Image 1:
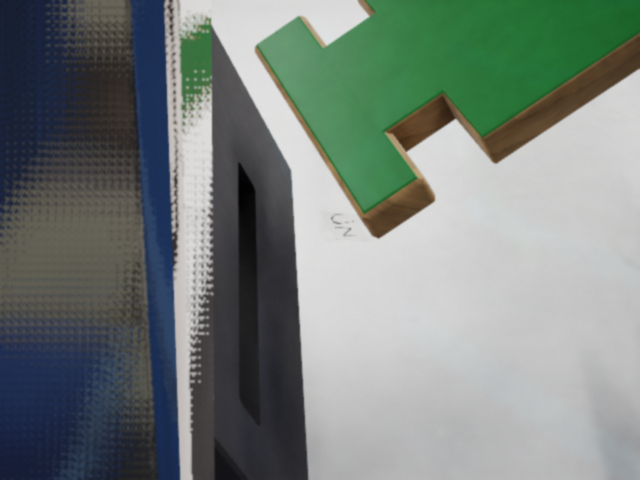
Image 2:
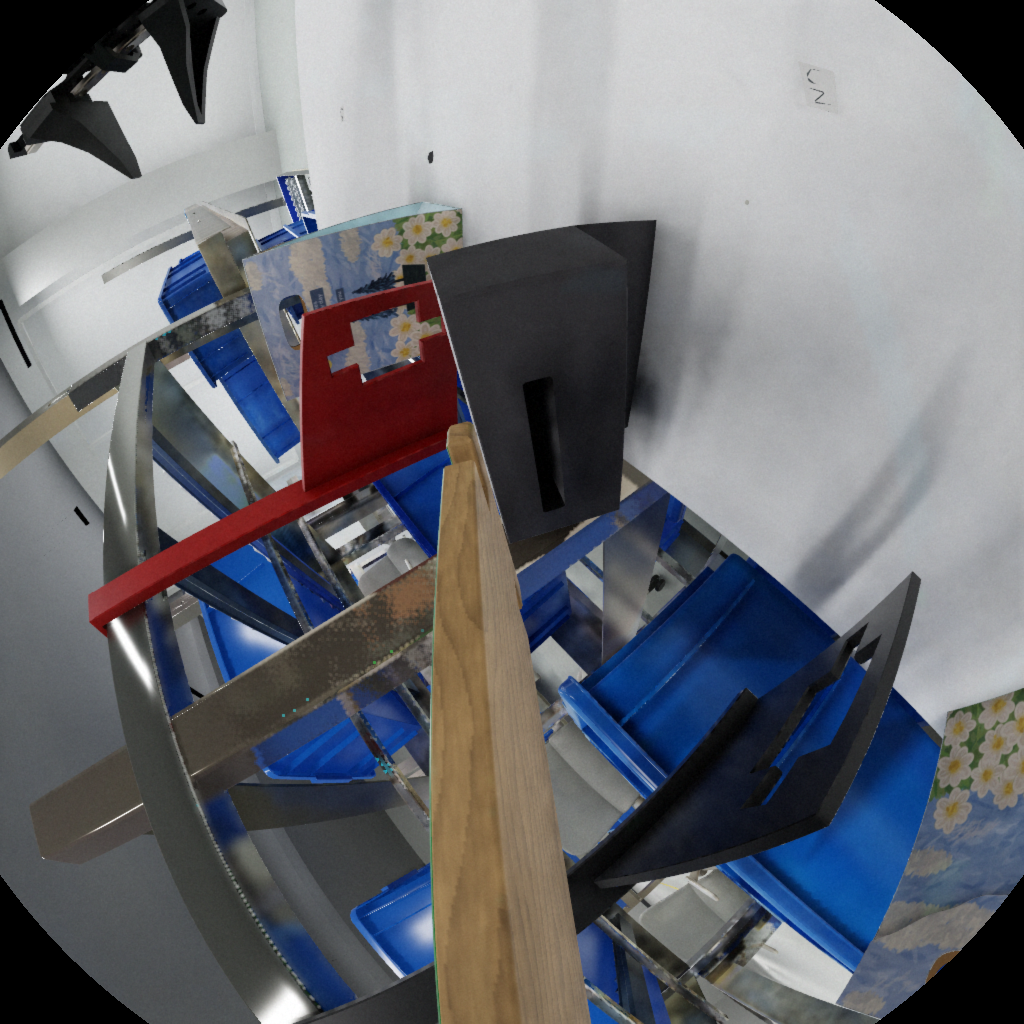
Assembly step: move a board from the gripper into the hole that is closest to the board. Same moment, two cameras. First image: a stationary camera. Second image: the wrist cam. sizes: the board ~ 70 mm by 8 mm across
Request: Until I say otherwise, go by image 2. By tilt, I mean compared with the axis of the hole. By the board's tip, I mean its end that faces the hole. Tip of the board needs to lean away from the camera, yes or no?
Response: No
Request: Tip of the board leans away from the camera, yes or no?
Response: Yes
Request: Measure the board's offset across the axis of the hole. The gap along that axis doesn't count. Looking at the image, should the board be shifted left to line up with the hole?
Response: No
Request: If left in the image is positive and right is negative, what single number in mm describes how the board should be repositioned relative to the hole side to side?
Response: -28 mm
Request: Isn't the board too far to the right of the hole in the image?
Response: No
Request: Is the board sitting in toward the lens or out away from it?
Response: in
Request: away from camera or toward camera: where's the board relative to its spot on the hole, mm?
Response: toward camera, 10 mm
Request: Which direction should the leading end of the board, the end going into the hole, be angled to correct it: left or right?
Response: left
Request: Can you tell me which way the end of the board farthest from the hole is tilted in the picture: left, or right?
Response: Left
